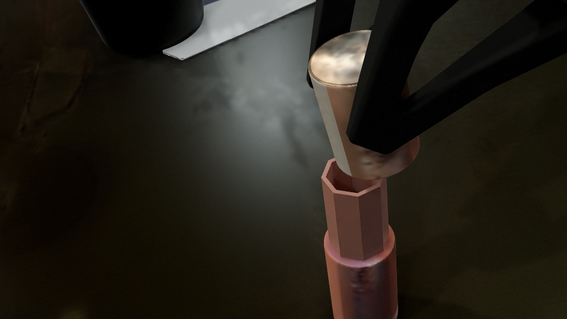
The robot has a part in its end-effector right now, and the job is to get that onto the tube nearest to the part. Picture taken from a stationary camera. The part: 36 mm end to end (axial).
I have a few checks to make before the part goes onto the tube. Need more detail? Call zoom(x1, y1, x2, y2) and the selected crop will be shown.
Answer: zoom(260, 50, 480, 270)
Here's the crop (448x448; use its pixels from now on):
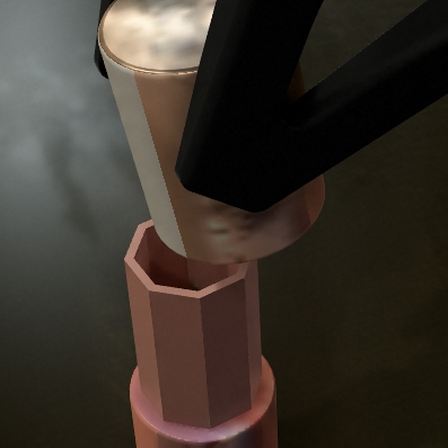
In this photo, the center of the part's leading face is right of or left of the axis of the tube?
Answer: Right
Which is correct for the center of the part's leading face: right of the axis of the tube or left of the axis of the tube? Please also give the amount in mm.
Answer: Right, 7.9 mm
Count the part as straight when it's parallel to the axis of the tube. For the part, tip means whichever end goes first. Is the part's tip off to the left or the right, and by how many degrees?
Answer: The right, 8°
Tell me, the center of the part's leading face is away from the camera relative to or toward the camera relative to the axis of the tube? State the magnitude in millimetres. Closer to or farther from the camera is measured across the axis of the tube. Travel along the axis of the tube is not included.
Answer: Toward, 4.0 mm
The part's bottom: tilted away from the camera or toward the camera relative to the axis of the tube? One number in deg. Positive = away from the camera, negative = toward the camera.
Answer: -1
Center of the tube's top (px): (189, 250)
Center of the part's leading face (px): (238, 204)
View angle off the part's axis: 48°
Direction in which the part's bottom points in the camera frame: [0.26, 0.72, 0.65]
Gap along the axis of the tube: 12.9 mm
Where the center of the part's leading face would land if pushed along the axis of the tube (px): (242, 265)
